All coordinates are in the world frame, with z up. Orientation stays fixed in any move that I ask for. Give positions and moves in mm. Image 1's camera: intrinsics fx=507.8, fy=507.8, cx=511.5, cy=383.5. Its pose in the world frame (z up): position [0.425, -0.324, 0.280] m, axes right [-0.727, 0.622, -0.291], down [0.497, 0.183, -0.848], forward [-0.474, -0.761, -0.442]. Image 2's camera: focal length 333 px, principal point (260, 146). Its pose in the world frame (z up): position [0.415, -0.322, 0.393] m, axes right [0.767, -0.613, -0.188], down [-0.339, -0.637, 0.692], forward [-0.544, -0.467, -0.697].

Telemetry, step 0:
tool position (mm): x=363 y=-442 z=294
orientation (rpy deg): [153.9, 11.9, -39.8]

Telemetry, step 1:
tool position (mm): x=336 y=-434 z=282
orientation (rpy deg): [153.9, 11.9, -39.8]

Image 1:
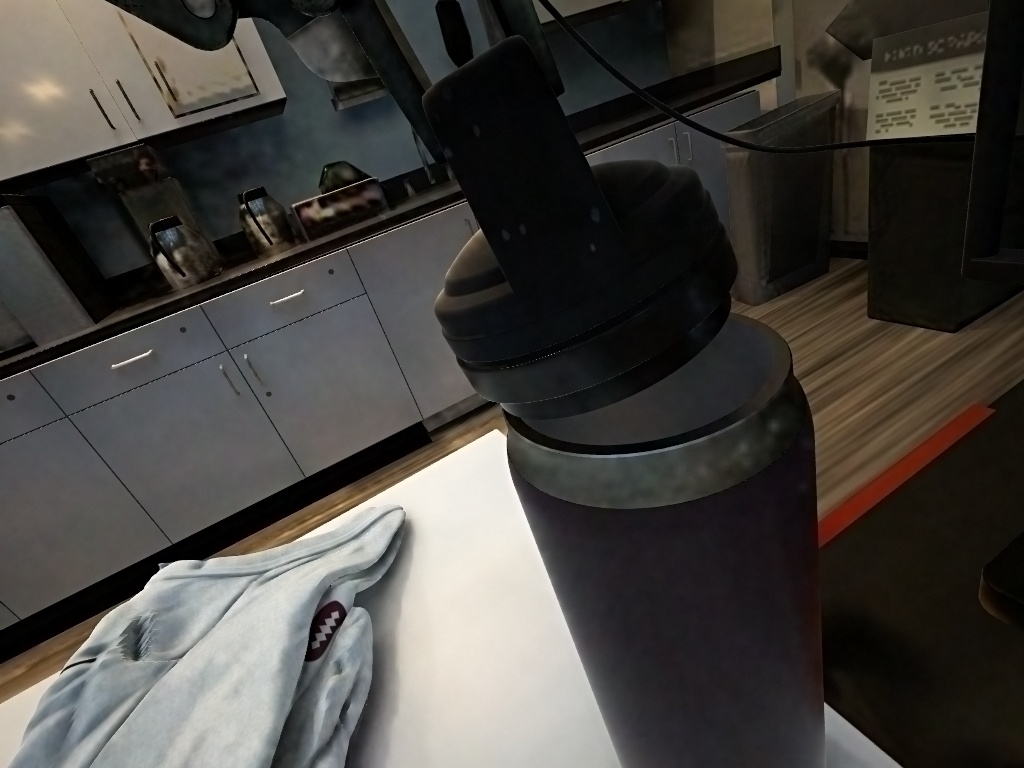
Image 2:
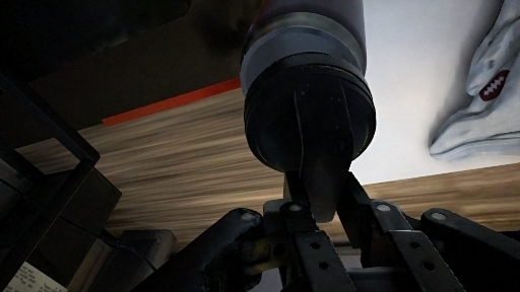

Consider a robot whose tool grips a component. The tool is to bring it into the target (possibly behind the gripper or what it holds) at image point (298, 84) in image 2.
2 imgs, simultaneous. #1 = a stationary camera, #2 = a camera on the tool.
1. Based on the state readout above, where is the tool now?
x=336 y=-434 z=282
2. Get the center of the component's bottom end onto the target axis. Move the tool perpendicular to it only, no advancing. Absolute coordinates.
x=336 y=-426 z=282
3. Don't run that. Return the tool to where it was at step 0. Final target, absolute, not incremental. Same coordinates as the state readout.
x=363 y=-442 z=294
